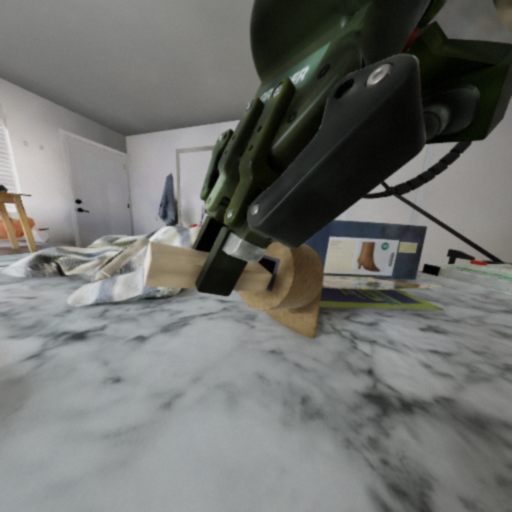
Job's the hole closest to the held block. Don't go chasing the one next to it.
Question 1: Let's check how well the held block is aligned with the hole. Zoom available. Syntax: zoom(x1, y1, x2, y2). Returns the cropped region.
zoom(110, 160, 320, 370)
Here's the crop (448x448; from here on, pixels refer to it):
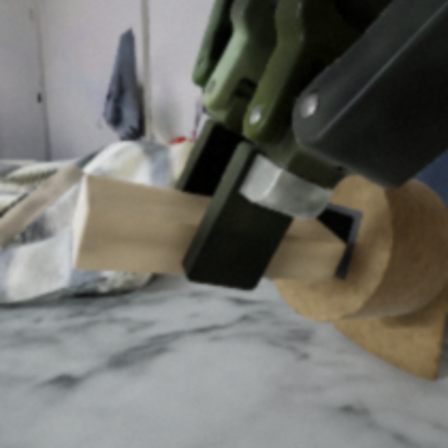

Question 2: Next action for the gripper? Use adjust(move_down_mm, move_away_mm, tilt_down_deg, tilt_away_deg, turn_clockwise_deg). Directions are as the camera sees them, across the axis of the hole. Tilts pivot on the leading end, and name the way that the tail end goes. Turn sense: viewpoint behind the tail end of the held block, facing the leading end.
adjust(-4.8, 5.3, 0, -7, -13)

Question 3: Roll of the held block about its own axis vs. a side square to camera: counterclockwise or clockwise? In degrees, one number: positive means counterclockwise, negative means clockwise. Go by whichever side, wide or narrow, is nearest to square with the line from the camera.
-25

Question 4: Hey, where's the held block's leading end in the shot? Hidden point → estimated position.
[321, 246]

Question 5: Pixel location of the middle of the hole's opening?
[318, 233]

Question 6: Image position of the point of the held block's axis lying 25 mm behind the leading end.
[262, 239]

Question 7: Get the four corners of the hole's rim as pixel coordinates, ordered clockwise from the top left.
[301, 200], [354, 216], [339, 271], [288, 247]

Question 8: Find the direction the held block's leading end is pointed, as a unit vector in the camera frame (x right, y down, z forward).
[0.79, 0.16, 0.59]

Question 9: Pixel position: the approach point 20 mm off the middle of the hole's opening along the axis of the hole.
[279, 227]

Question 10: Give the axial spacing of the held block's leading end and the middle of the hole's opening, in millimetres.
3.3

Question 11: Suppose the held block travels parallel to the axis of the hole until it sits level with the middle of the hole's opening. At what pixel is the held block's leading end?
[327, 247]

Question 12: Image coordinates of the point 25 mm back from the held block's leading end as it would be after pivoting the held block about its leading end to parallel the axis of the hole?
[268, 240]
